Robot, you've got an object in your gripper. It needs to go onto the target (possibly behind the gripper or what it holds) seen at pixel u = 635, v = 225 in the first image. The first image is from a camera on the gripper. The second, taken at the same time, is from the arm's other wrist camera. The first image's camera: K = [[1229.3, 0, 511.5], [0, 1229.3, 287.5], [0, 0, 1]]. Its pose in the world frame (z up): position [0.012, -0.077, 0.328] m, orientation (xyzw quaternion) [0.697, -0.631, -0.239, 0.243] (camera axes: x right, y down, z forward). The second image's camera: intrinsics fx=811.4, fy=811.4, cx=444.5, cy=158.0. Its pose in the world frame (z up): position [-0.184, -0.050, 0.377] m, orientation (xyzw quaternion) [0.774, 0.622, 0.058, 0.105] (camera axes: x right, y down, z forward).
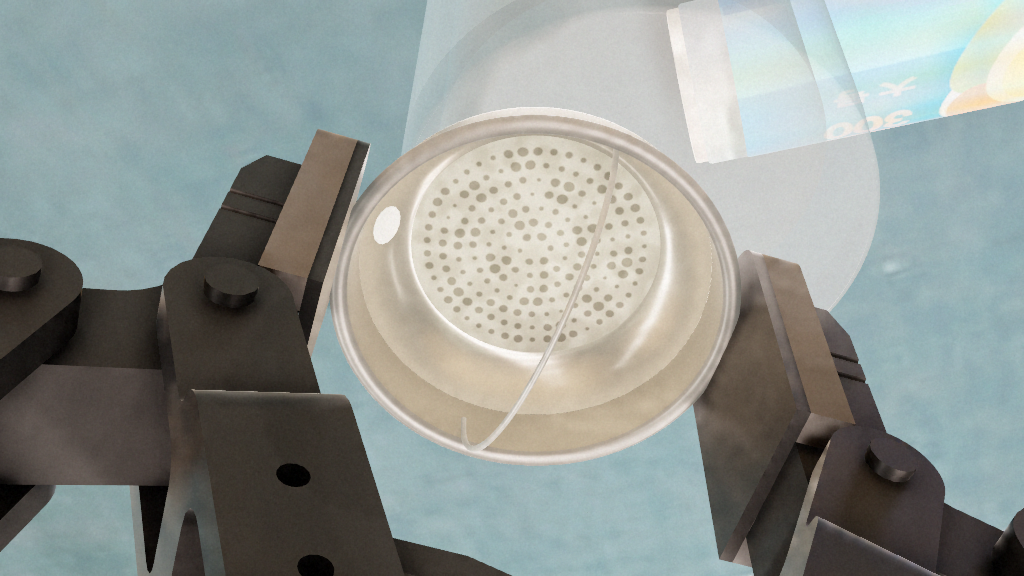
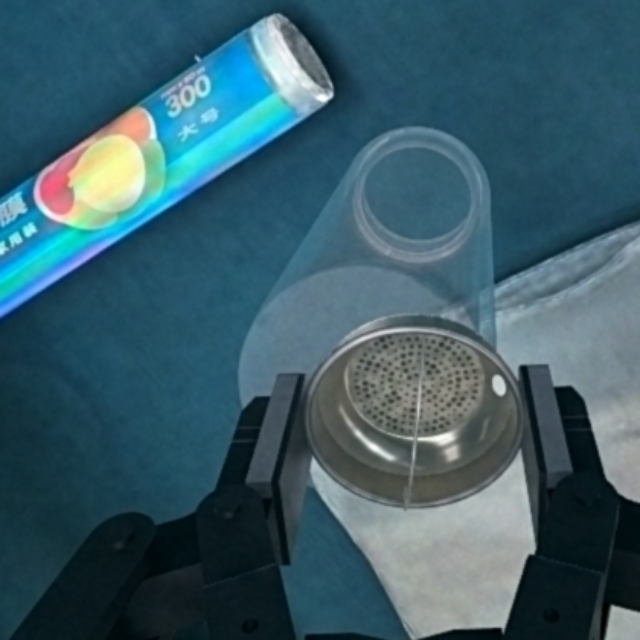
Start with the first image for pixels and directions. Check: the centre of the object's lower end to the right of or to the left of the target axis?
Left
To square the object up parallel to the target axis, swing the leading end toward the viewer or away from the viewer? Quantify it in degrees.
8° toward
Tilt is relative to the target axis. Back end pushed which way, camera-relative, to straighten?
Away from the camera.
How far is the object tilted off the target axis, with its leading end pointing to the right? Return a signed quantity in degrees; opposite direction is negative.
-1
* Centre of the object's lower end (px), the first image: [535, 248]
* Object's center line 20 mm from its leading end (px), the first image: [533, 329]
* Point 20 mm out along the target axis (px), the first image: [644, 321]
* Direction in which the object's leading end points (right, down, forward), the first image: [0.03, -0.52, 0.85]
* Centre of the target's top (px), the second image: [366, 387]
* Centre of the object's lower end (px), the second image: [416, 381]
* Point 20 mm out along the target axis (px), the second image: [354, 432]
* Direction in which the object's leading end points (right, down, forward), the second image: [0.00, -0.37, 0.93]
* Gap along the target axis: 5 mm
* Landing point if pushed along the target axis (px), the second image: [417, 371]
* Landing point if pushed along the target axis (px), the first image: [535, 227]
